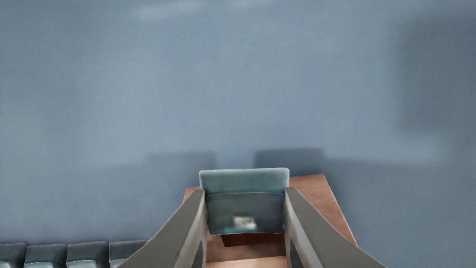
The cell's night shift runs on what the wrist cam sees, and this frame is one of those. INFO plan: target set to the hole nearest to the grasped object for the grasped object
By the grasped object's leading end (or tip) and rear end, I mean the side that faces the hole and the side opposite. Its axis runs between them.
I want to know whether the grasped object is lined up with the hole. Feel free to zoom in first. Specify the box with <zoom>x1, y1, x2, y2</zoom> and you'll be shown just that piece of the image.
<zoom>120, 48, 340, 268</zoom>
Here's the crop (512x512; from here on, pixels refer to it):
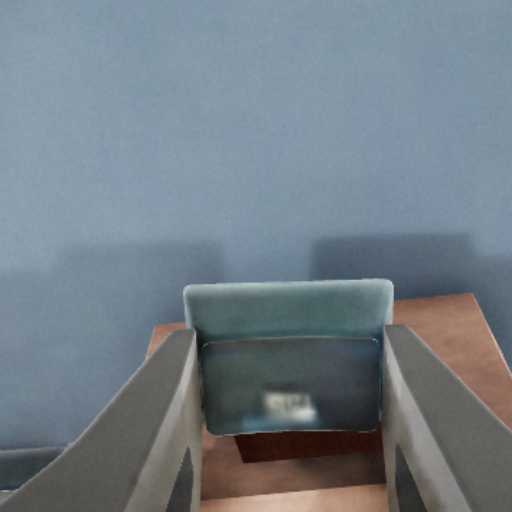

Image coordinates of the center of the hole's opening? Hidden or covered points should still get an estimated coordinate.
(331, 427)

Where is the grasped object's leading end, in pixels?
(292, 414)

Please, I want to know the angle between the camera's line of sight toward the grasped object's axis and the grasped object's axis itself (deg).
54 deg

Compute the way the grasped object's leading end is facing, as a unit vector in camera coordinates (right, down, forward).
[0.03, 0.92, 0.38]

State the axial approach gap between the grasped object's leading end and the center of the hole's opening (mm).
4.9 mm

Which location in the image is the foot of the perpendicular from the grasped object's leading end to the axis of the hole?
(328, 397)

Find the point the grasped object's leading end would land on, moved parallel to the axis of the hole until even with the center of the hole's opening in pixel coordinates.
(295, 445)

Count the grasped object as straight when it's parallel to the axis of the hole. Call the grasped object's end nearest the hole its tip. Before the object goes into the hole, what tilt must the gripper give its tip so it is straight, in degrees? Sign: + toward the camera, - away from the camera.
+3°

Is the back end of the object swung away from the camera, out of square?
No

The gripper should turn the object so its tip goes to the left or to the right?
So the tip goes to the right.

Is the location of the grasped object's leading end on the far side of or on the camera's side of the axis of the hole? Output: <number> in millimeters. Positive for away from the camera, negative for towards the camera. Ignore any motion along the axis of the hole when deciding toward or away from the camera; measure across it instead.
-3.1

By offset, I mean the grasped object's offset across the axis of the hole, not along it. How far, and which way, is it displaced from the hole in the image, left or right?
5.2 mm left

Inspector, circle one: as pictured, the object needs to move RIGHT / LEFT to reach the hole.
Right
